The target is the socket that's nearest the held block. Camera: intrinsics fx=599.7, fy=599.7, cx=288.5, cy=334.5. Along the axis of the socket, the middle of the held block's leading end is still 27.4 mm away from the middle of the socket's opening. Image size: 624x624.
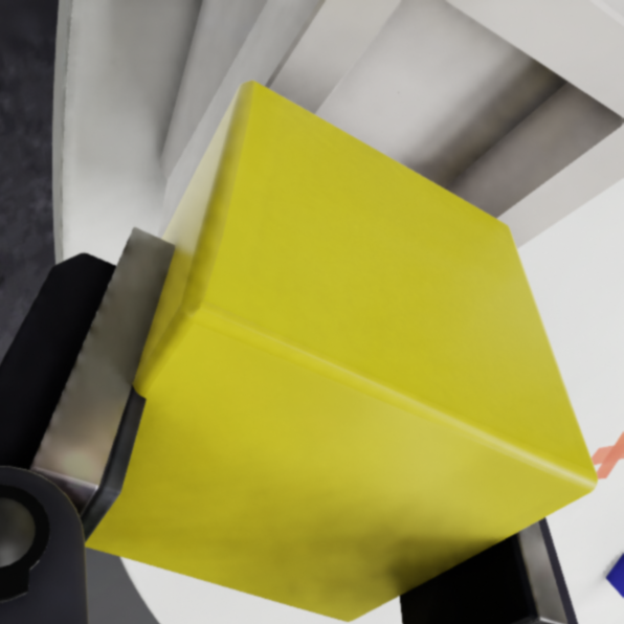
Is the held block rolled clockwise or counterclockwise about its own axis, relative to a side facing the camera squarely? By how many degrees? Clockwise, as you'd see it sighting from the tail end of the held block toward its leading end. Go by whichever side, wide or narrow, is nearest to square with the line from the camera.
clockwise, 29°

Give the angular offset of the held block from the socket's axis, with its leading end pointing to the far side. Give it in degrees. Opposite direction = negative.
15

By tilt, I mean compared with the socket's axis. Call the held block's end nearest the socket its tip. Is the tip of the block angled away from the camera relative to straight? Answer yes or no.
yes

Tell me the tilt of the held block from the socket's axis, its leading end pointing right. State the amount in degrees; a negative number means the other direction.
-2

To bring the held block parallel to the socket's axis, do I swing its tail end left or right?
left
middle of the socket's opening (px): (430, 155)
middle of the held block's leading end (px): (306, 265)
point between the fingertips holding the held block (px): (302, 342)
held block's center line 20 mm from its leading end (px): (304, 346)
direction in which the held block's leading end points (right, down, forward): [0.04, -0.71, 0.71]
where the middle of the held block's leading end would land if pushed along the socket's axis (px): (309, 155)
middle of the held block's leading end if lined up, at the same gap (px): (444, 267)
